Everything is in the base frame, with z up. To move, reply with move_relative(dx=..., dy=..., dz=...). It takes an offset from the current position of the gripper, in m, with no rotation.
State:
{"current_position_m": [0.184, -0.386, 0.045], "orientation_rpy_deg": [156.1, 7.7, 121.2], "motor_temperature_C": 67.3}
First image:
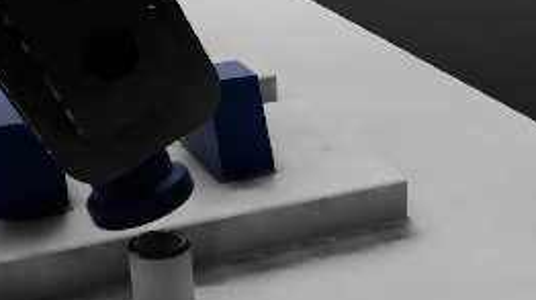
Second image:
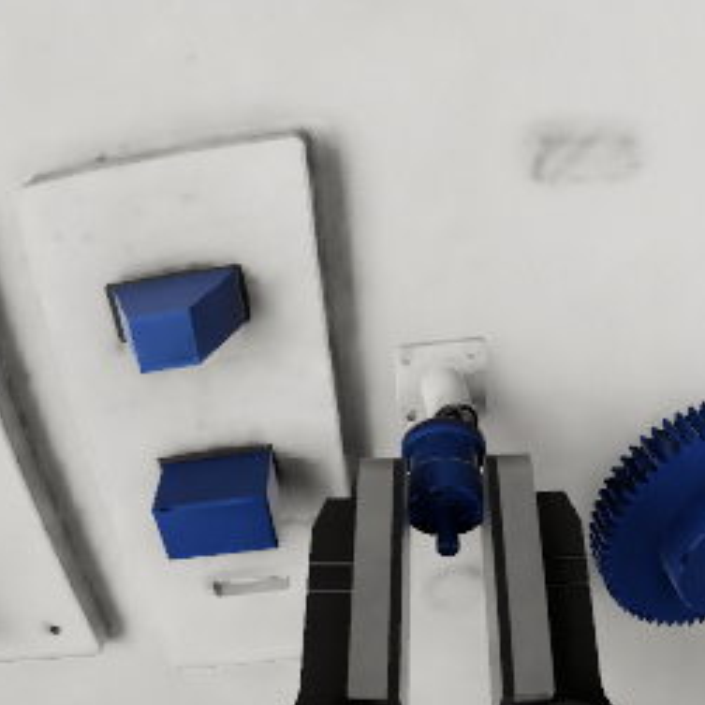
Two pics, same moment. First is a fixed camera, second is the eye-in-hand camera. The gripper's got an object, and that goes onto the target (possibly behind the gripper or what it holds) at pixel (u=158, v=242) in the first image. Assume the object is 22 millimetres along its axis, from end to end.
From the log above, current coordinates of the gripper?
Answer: [0.184, -0.386, 0.045]
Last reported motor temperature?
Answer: 67.3 C
